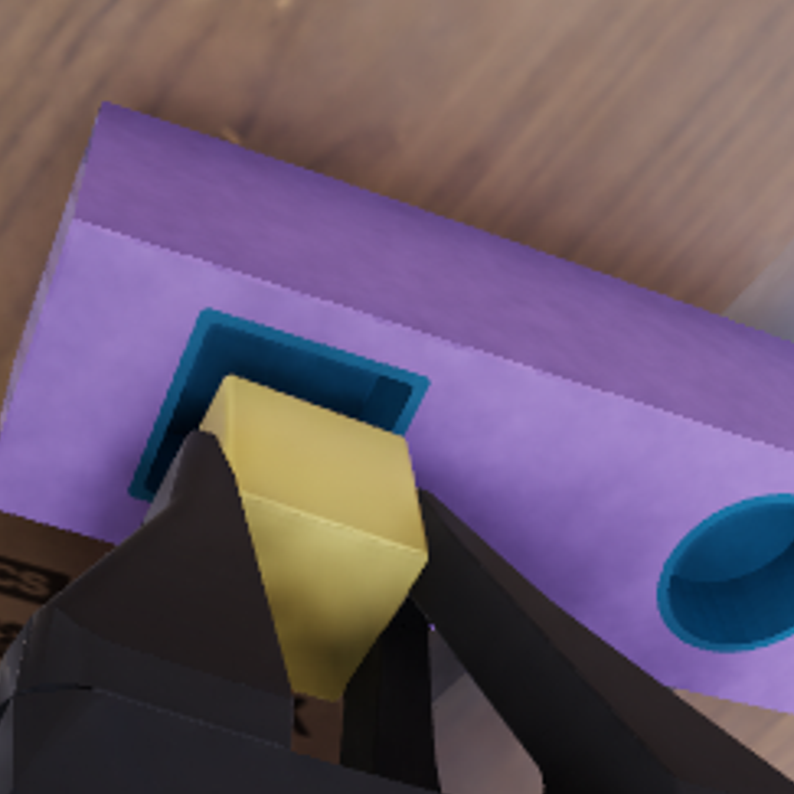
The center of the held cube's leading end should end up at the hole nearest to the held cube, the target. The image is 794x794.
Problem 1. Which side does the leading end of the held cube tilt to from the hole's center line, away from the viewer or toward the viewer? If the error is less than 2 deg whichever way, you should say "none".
none
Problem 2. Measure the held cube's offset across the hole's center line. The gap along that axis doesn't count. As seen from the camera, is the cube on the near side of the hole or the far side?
far
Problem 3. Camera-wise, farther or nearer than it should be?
Farther
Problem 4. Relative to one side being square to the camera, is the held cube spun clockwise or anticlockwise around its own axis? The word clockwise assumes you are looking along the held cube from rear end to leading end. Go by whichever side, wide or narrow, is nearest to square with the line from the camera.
clockwise
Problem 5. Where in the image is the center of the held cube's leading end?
x=277, y=479
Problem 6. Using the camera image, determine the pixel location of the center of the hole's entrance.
x=275, y=439
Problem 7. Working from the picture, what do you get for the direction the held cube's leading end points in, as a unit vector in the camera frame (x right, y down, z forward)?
[-0.06, -0.47, 0.88]
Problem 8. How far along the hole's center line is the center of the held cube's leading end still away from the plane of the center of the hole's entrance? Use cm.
0.36 cm
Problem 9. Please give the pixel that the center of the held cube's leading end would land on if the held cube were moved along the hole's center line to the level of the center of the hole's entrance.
x=277, y=463
